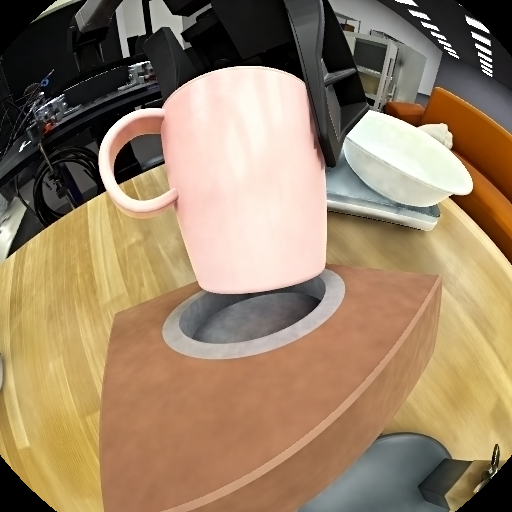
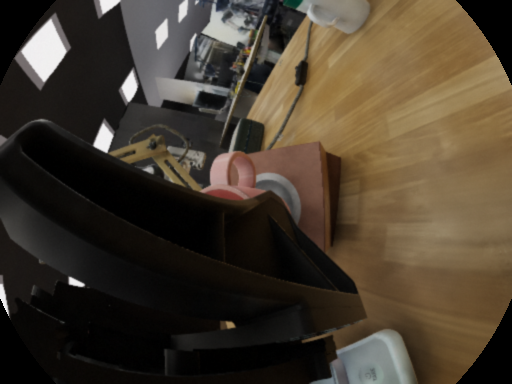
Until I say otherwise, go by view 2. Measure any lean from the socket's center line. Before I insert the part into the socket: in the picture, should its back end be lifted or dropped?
Lifted
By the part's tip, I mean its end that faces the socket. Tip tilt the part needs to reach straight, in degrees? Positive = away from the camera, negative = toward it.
-3°
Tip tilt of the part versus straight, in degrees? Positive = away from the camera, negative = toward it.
+3°
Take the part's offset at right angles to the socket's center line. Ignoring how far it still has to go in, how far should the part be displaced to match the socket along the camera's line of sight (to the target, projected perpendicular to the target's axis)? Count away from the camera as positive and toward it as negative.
+2.8 mm
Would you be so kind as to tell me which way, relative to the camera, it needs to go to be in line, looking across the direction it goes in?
Away from the camera
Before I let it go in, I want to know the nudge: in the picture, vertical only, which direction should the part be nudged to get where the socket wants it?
Up
